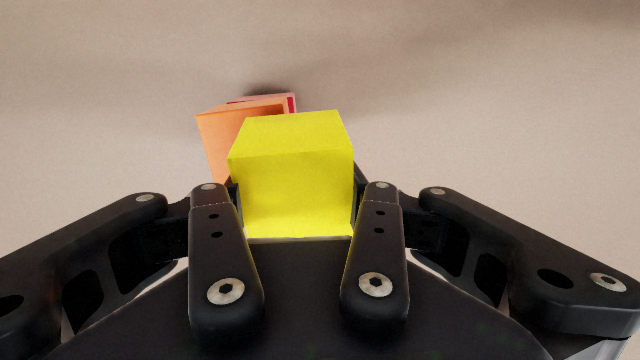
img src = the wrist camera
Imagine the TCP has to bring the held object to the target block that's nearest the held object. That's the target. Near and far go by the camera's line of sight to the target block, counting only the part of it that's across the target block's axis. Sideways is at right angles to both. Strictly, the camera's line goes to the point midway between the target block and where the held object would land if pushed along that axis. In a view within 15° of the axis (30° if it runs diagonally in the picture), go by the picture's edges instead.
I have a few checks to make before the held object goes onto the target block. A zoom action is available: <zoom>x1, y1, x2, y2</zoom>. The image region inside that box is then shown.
<zoom>140, 10, 430, 300</zoom>
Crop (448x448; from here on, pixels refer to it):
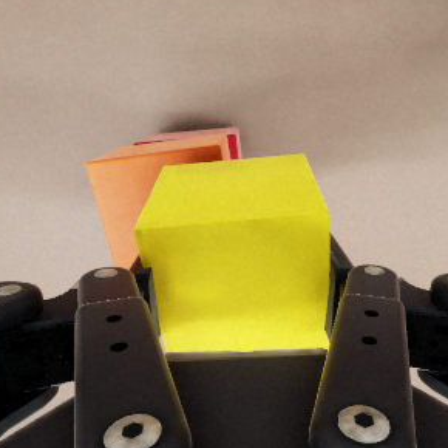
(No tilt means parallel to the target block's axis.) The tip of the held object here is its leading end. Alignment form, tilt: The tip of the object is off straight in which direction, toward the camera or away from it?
The tip is off straight by 9° toward the camera.
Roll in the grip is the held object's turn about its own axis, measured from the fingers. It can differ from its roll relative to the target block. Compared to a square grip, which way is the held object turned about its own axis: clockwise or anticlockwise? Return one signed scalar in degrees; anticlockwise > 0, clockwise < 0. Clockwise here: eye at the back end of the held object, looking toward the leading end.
+6
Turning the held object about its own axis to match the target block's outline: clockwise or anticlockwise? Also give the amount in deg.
anticlockwise, 3°
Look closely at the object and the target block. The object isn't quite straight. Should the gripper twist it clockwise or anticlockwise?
anticlockwise
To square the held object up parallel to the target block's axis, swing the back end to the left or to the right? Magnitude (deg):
left, 4°
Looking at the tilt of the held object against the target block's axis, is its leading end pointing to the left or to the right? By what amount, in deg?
left, 4°
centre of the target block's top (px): x=167, y=218
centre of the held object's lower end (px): x=242, y=223
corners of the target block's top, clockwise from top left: x=82, y=161, x=220, y=143, x=241, y=269, x=119, y=286
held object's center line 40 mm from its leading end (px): x=242, y=283
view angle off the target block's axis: 19°
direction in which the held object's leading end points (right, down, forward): [-0.07, -0.52, 0.85]
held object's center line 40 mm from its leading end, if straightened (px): x=240, y=262
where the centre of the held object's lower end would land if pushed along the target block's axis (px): x=242, y=218
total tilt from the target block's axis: 10°
